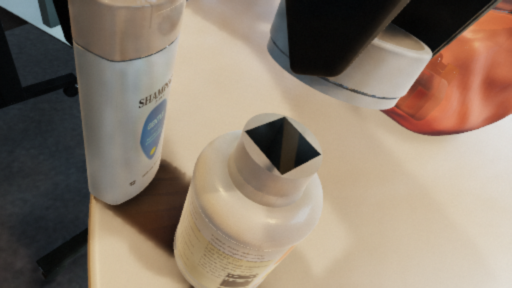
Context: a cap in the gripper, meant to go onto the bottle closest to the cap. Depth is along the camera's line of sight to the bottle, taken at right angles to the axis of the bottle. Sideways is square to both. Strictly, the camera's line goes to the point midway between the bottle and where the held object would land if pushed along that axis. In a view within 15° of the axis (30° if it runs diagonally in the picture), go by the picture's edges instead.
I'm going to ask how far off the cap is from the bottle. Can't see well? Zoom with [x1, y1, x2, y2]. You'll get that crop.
[200, 0, 470, 270]
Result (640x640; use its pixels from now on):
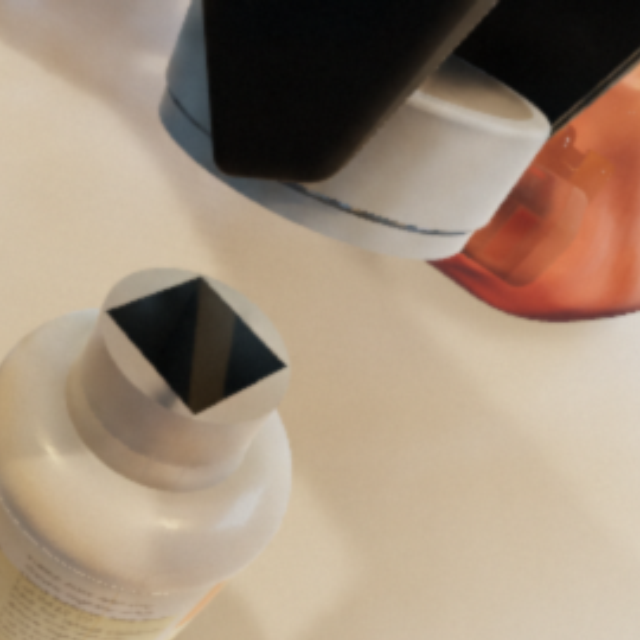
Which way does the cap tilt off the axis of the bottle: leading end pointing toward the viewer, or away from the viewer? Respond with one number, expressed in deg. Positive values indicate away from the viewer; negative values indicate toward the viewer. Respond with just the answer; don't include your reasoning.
-10
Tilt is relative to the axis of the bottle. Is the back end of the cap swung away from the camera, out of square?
Yes
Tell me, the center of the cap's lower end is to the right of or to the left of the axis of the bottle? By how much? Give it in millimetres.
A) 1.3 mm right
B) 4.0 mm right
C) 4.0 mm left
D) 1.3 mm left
A
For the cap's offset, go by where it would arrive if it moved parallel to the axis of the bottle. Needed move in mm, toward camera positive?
-2.5 mm
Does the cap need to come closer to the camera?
No.
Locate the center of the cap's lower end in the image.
[312, 164]
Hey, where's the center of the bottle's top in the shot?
[198, 339]
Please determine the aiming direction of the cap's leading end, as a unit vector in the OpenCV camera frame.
[-0.33, 0.76, 0.57]
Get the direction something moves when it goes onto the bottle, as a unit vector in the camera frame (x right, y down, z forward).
[-0.31, 0.64, 0.70]
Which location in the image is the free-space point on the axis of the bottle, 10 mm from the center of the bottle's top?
[224, 294]
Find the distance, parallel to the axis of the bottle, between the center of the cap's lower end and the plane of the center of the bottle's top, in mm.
34.8 mm
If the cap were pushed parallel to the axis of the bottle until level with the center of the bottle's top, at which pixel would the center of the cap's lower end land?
[199, 353]
